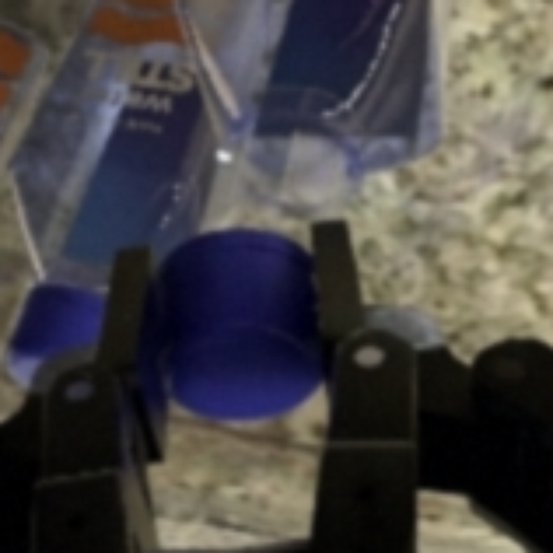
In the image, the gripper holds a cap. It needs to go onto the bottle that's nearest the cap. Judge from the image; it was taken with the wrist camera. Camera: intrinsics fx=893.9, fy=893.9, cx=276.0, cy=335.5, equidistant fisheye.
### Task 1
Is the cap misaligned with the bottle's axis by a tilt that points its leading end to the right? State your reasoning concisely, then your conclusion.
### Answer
Leading end at (237, 284)
20 mm back along its center line: (241, 371)
If it were straight, that would be at (214, 374)
The difference has a component of 25.9 px to the right
At about 5.6 px/mm, that's 25.9 / 5.6 = 4.6 mm
Its back end leans asin(4.6 / 20) = 13° that way, so its leading end points to the left
So: No

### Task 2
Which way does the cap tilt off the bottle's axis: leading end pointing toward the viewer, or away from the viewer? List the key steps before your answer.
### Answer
If it were straight, the cap would be seen about 57° from end-on
It's seen about 51° from end-on
Its back end leans 57 - 51 = 6° toward the viewer, so its leading end points away from the viewer
So: Away

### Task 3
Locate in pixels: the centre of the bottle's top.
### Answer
(271, 240)

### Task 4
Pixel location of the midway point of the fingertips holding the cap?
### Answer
(237, 281)

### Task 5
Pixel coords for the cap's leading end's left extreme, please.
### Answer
(155, 279)

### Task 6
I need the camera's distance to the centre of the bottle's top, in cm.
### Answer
17.9 cm

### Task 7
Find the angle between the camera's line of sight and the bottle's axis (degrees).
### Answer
54°

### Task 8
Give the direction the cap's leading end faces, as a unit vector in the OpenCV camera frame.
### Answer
[-0.06, -0.81, 0.58]

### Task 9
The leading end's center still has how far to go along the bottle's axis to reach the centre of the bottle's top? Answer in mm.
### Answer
12.9 mm

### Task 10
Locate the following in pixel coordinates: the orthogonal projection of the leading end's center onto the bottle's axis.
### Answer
(258, 293)

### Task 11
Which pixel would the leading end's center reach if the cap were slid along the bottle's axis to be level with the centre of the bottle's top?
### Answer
(251, 231)
